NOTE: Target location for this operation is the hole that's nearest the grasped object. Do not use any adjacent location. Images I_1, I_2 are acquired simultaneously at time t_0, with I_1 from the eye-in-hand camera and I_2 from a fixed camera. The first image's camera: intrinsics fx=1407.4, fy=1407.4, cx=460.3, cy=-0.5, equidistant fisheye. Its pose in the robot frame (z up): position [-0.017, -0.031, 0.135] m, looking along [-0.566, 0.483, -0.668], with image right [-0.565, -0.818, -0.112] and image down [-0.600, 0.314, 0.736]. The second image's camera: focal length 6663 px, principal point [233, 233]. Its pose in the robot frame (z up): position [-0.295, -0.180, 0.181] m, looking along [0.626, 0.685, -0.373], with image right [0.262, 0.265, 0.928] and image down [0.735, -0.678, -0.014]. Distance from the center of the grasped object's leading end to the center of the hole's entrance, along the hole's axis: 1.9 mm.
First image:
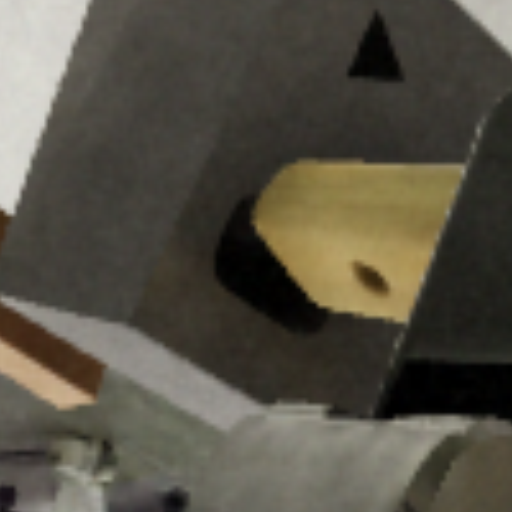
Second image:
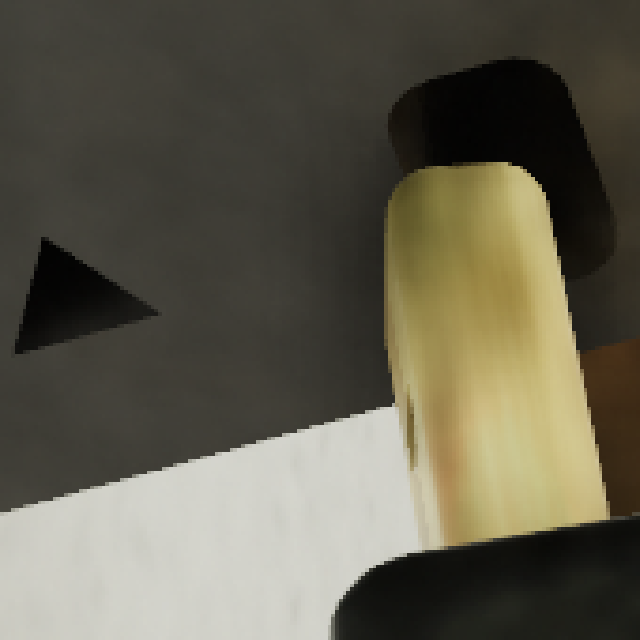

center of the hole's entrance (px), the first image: [281, 267]
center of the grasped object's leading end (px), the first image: [298, 234]
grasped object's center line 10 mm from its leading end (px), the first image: [373, 241]
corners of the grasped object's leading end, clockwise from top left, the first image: [285, 154], [359, 252], [312, 312], [233, 213]
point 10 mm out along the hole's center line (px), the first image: [359, 277]
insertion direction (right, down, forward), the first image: [-0.73, 0.05, 0.68]
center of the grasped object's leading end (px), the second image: [459, 239]
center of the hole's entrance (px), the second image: [504, 180]
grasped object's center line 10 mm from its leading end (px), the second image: [485, 380]
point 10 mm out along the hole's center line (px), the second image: [522, 313]
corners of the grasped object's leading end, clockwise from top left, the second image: [384, 151], [536, 139], [532, 325], [384, 336]
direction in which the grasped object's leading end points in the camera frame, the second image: [-0.10, -0.67, 0.74]
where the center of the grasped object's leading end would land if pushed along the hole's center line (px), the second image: [456, 214]
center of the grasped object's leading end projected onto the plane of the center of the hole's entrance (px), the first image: [284, 232]

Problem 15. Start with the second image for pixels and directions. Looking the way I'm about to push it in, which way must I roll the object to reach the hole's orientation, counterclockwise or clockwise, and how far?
Counterclockwise, 17°.

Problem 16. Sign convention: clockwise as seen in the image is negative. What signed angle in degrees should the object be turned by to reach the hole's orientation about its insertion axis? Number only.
17

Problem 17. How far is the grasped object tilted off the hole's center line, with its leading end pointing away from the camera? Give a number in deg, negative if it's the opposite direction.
-3

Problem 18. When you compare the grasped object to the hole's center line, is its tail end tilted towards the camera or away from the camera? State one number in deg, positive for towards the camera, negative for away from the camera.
-3

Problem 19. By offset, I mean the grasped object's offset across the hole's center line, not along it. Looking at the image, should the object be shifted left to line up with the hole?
No

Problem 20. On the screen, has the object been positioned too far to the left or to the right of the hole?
It has been positioned too far to the left.

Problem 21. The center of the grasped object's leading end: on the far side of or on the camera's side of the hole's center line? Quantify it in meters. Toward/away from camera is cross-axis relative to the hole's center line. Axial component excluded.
far side, 0.0017 m

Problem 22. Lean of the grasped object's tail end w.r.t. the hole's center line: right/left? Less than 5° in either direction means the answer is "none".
none

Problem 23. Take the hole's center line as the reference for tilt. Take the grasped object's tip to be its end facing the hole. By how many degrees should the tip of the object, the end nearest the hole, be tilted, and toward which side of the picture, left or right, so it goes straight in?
2° to the right
